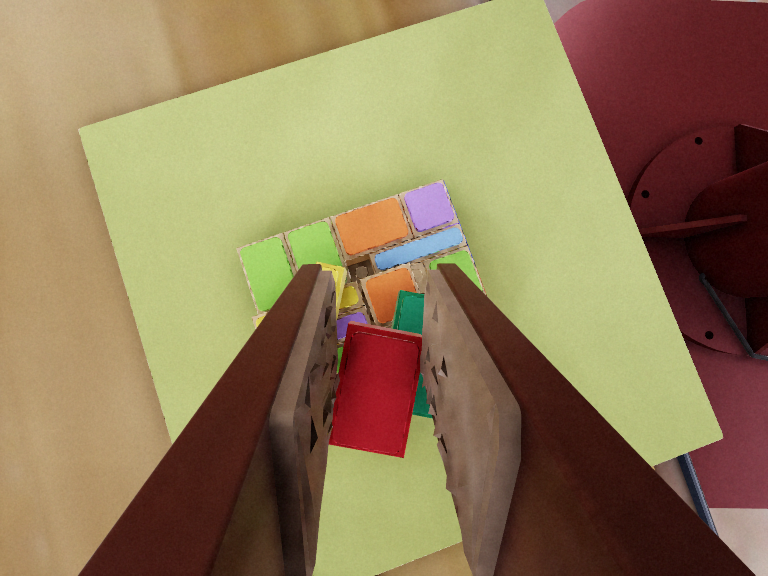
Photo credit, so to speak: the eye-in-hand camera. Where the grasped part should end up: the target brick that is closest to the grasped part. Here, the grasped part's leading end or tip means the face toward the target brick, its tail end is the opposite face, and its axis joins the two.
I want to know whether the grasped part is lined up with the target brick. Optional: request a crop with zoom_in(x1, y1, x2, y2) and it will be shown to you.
zoom_in(240, 270, 500, 530)
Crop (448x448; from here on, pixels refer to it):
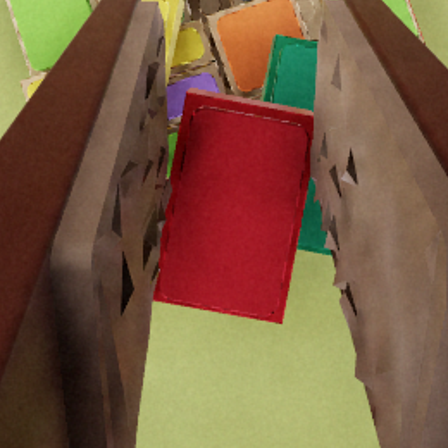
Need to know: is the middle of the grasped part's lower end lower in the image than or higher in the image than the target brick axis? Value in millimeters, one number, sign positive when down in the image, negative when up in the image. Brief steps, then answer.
Leading end at (233, 189), target brick at (308, 145)
Gap along the axis ≈ 13.7 mm
Pushed straight on, it lands at (232, 174)
Its miss has a component of 29.3 px down in the image
Scale that way ≈ 6.71 px/mm
Offset = 29.3 / 6.71 = 4.4 mm
Answer: +4.4
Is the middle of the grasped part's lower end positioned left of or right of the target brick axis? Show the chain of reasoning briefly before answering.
Leading end at (233, 189), target brick at (308, 145)
Gap along the axis ≈ 13.7 mm
Pushed straight on, it lands at (232, 174)
Its miss has a component of 76.0 px left
Scale that way ≈ 6.61 px/mm
Offset = 76.0 / 6.61 = 11.5 mm
Answer: Left
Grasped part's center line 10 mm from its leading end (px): (234, 208)
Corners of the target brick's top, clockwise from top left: (282, 40), (370, 57), (336, 252), (245, 235)
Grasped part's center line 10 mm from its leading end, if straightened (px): (233, 204)
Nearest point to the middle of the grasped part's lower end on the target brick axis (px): (321, 155)
